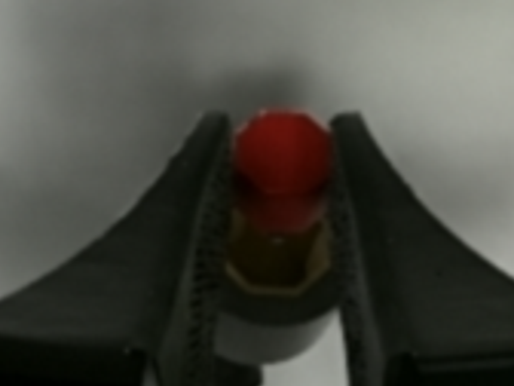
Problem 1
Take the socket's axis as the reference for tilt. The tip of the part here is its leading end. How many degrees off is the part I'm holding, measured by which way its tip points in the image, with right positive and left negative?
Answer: 5.7°
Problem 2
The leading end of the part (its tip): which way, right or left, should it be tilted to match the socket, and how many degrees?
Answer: Left, 5.7°
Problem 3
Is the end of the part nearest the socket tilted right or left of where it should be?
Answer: right
